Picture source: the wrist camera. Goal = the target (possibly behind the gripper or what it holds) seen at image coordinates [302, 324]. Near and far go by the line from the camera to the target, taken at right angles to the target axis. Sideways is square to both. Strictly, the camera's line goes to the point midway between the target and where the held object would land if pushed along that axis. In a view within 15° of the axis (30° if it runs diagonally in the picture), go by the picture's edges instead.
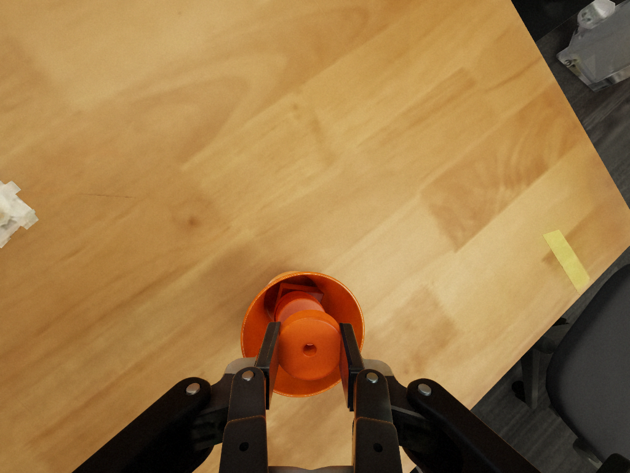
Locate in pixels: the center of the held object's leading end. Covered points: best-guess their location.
[310, 339]

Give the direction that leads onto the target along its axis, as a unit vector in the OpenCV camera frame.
[-0.19, 0.00, 0.98]

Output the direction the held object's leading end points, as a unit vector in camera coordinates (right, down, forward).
[-0.02, -0.18, 0.98]

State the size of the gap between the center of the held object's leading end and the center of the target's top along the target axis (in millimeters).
34

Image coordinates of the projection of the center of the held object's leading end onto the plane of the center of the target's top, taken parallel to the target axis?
[301, 319]

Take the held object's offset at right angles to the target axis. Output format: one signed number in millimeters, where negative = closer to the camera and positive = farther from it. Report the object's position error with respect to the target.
-4

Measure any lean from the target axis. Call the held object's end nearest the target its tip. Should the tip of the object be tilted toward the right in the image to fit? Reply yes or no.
no

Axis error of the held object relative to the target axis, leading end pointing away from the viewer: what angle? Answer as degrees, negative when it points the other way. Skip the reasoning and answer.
-6
